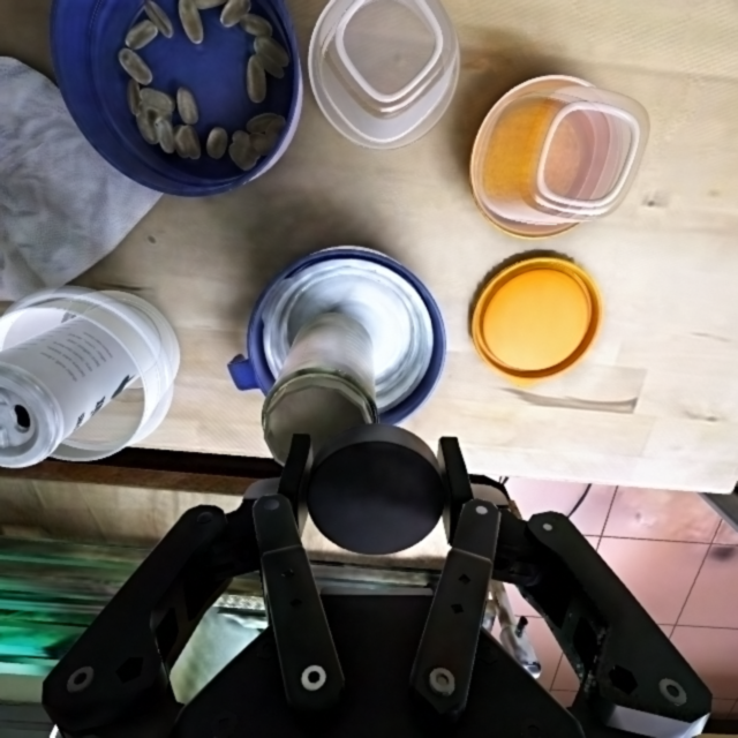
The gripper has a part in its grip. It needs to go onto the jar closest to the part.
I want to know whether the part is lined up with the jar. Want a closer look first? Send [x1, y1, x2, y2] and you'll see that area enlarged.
[220, 280, 630, 690]
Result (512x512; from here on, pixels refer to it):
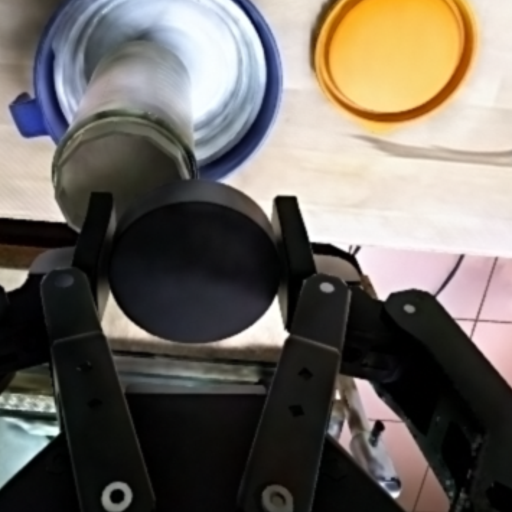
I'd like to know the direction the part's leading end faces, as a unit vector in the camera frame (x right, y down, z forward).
[0.01, -0.37, 0.93]
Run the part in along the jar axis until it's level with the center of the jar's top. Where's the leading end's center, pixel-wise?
[193, 221]
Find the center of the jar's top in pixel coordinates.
[122, 192]
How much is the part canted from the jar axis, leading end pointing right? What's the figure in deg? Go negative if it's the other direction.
1
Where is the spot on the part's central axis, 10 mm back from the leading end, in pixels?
[194, 271]
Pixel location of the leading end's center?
[194, 251]
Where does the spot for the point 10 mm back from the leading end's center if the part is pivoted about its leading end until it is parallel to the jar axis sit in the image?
[194, 271]
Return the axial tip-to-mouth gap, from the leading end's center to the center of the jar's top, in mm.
16.6
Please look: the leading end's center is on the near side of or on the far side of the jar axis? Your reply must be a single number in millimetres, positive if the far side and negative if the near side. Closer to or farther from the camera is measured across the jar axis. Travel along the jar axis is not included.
9.0
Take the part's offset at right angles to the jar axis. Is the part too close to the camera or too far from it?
Too far
